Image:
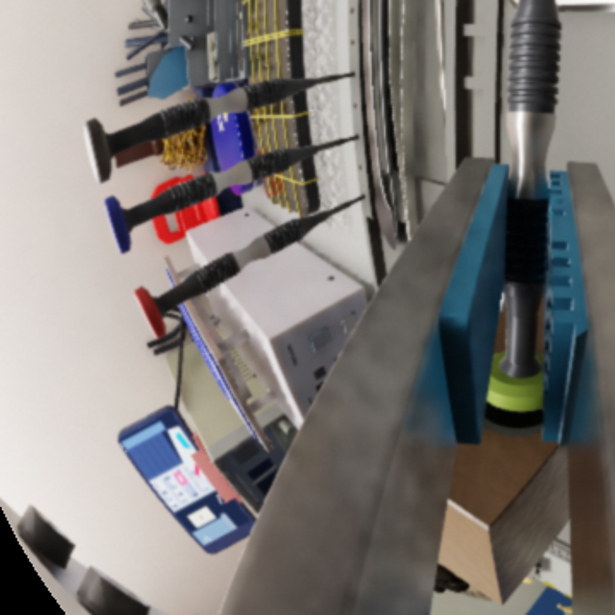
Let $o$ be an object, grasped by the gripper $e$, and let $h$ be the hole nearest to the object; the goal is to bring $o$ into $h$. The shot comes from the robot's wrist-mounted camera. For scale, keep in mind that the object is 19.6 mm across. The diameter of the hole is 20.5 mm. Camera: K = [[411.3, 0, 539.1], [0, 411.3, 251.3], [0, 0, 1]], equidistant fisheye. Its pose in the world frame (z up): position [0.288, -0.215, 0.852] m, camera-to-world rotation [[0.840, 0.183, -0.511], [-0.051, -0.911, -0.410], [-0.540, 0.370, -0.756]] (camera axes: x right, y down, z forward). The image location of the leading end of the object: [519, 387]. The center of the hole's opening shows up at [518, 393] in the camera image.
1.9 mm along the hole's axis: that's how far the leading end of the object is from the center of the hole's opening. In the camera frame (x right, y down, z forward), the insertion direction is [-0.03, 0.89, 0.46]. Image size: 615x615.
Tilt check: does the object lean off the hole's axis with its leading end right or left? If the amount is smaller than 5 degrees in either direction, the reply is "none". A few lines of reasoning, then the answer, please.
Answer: Leading end at [519, 387]
50 mm back along its center line: [529, 160]
If it were straight, that would be at [521, 168]
The difference has a component of 7.8 px right
At about 5.66 px/mm, that's 7.8 / 5.66 = 1.4 mm
Its rear end leans asin(1.4 / 50) = 2° that way, so its leading end points left
Answer: none
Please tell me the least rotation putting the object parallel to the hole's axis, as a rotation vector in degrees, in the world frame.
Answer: [10, -1, -5]
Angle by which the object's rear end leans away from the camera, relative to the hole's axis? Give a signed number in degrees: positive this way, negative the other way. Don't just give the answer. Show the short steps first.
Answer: If it were straight, the object would be seen about 44° from end-on
It's seen about 55° from end-on
Its rear end leans 55 - 44 = 11° away from the camera, so its leading end points toward the camera
Answer: 11
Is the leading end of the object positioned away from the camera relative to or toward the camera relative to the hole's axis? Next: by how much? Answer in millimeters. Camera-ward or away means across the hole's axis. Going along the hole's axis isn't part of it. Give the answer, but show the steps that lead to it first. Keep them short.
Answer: Leading end at [519, 387], hole at [518, 393]
Gap along the axis ≈ 1.9 mm
Pushed straight in, it lands at [519, 392]
Its miss has a component of 0.9 px away from the camera
Scale that way ≈ 3.12 px/mm
Offset = 0.9 / 3.12 = 0.3 mm
Answer: Away, 0.3 mm
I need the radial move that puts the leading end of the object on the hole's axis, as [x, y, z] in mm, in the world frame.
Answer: [-0.2, 0.0, 0.5]
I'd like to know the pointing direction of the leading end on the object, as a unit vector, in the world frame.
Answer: [-0.01, -0.99, 0.17]
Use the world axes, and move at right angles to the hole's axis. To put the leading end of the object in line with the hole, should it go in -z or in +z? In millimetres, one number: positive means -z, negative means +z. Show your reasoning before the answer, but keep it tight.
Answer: Move right ≈ -0.4 mm, along [0.82, -0.08, -0.57]
Move away from the camera ≈ -0.3 mm, along [-0.57, 0.06, -0.82]
z: -0.4 × -0.57 + -0.3 × -0.82 = 0.5 mm
Answer: -0.5
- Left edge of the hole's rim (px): [473, 393]
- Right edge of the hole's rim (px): [562, 393]
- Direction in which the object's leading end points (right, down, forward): [-0.05, 0.96, 0.28]
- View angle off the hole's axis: 43 degrees
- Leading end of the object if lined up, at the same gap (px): [518, 388]
